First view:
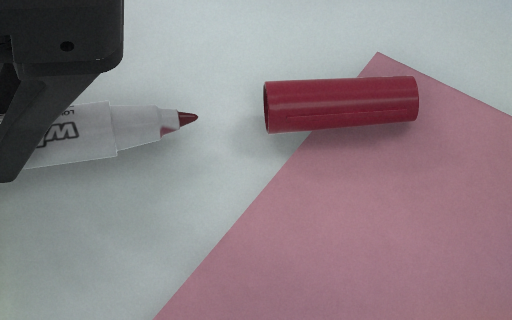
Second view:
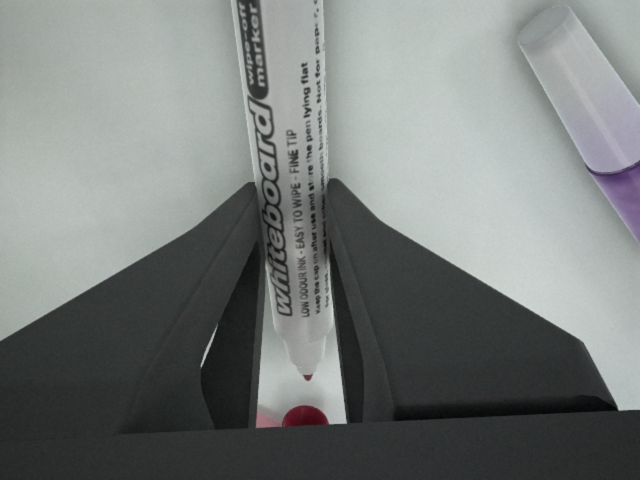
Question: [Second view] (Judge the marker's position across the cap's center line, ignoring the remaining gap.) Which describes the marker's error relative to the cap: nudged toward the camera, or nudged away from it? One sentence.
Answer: It's nudged away from the camera.
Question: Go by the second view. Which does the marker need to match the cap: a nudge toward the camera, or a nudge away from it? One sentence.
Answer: It needs a nudge toward the camera.
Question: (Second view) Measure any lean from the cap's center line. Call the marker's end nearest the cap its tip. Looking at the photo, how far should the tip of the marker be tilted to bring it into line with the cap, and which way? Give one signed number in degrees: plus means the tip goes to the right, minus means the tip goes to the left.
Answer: -6°
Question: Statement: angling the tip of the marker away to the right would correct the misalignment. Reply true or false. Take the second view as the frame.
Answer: false
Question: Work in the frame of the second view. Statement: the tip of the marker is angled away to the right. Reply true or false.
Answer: true
